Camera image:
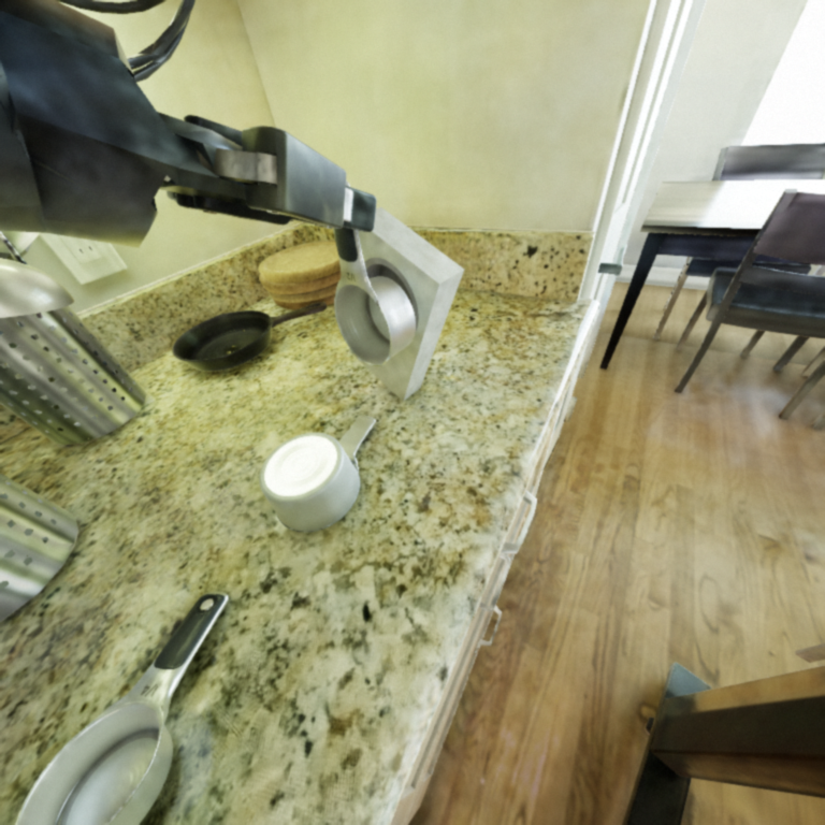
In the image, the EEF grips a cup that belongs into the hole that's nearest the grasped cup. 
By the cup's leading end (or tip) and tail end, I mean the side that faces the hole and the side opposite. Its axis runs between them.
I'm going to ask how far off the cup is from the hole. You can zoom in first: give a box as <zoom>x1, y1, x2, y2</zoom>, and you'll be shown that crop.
<zoom>310, 230, 480, 400</zoom>
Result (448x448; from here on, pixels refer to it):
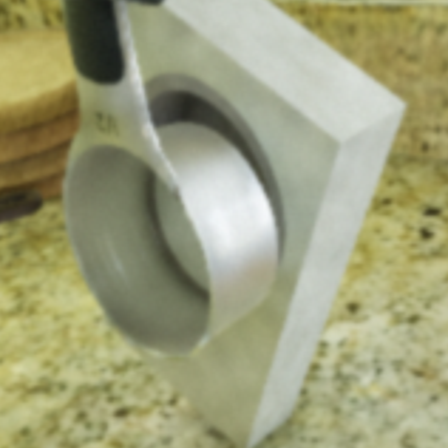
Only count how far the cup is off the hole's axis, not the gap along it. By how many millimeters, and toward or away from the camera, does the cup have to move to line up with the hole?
18.5 mm away from the camera.
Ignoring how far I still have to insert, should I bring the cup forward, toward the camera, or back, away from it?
I should bring it back.
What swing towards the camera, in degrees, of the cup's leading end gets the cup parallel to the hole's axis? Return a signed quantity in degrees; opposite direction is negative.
3
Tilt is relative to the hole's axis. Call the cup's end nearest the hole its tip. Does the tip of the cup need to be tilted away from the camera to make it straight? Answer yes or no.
no
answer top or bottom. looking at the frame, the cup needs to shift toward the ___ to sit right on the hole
top
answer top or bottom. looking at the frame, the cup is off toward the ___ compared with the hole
bottom
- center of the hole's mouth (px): (202, 190)
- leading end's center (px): (210, 221)
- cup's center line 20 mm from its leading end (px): (167, 241)
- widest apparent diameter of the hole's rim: 204 px
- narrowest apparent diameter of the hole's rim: 112 px
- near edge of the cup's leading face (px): (267, 191)
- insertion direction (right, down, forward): [0.68, -0.56, 0.47]
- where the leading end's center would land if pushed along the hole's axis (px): (243, 202)
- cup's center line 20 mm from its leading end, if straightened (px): (167, 246)
